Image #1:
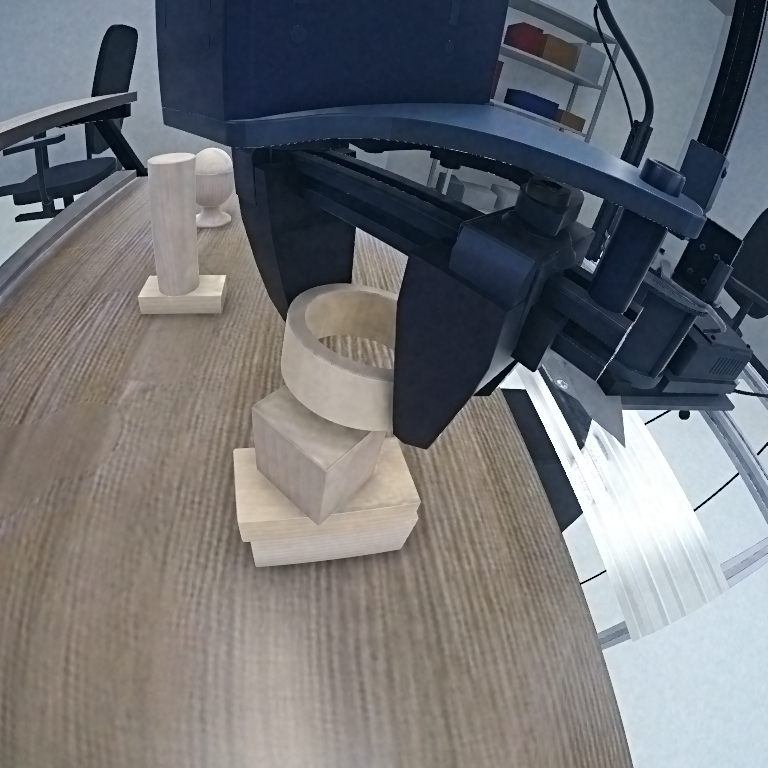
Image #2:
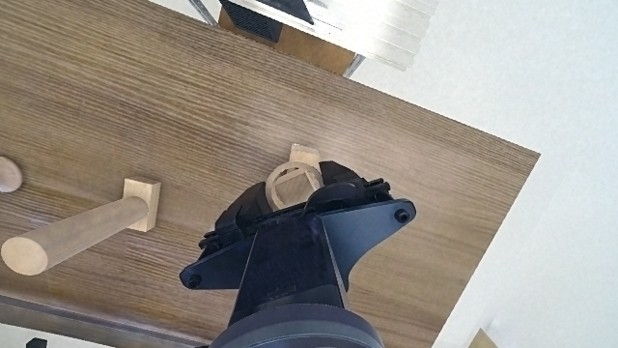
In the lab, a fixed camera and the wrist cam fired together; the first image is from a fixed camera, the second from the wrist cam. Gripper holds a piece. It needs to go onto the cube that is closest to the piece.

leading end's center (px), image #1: (359, 372)
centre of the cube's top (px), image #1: (323, 409)
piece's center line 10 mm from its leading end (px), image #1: (368, 341)
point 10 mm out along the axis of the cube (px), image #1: (326, 383)
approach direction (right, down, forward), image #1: [-0.19, 0.72, 0.67]
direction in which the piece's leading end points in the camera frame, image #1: [-0.26, 0.75, 0.61]
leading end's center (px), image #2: (296, 187)
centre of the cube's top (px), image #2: (296, 193)
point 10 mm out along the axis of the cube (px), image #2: (296, 197)
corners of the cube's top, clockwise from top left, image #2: (272, 186), (305, 171), (320, 201), (288, 215)
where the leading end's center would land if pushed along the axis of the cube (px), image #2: (297, 183)
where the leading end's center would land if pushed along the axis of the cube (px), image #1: (352, 403)
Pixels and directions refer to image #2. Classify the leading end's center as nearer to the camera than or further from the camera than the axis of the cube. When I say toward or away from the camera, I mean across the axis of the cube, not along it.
nearer
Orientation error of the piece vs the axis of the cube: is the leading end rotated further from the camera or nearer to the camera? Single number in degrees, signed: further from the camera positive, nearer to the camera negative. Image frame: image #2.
5
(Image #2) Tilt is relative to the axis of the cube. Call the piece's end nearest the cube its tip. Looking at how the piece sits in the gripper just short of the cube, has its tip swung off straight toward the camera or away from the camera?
Its tip has swung 5° away from the camera.
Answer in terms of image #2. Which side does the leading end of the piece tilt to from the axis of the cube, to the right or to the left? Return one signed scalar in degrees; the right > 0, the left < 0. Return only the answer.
2
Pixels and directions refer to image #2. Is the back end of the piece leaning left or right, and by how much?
Left, 2°
